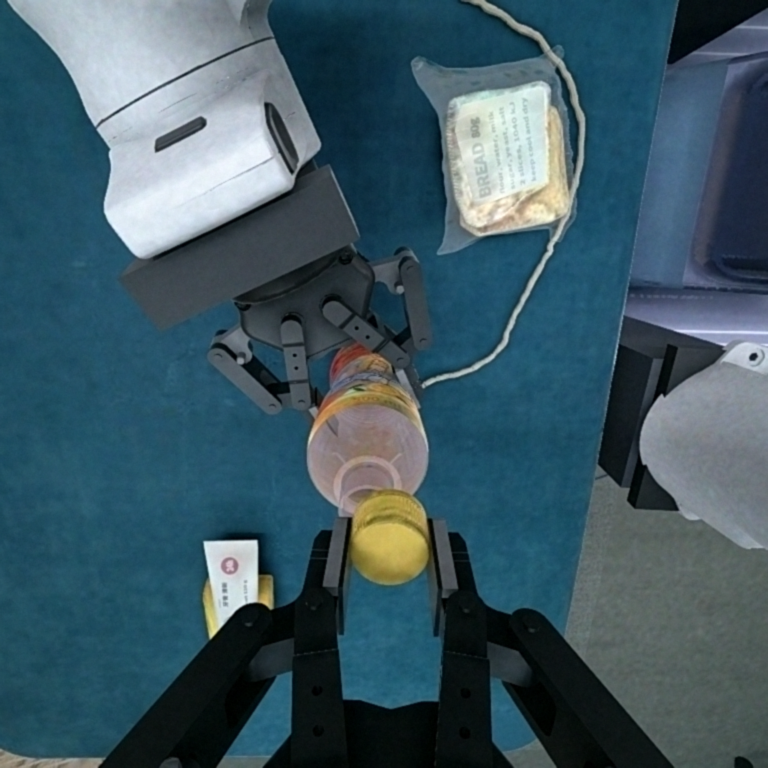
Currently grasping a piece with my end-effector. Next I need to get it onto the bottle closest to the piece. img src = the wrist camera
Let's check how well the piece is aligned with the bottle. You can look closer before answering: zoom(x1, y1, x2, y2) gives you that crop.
zoom(290, 410, 480, 600)
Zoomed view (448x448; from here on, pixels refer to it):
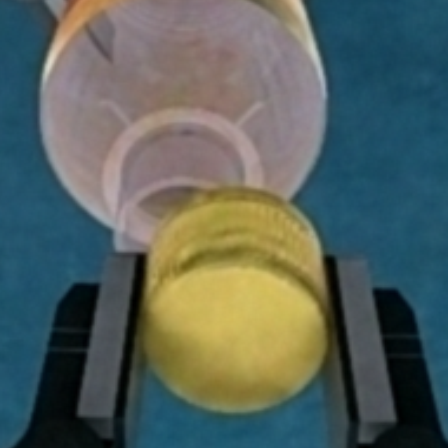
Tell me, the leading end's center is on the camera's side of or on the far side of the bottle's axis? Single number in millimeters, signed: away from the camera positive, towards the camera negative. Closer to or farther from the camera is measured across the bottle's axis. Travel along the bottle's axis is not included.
-2
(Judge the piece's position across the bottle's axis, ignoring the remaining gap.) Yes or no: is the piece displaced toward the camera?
Yes
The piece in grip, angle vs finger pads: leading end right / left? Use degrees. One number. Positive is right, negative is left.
0
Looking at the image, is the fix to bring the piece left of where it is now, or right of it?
The fix is to bring it left.
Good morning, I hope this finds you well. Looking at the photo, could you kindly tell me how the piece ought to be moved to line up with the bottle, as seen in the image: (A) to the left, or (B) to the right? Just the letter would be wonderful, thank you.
A
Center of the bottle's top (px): x=182, y=237
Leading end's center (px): x=234, y=263
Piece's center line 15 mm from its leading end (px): x=235, y=318
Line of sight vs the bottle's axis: 33°
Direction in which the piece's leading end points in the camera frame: [0.00, -0.29, 0.96]
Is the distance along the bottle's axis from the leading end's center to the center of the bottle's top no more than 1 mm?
No
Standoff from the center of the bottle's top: 11 mm
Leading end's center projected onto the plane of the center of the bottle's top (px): x=232, y=228
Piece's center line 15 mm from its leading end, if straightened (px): x=237, y=318
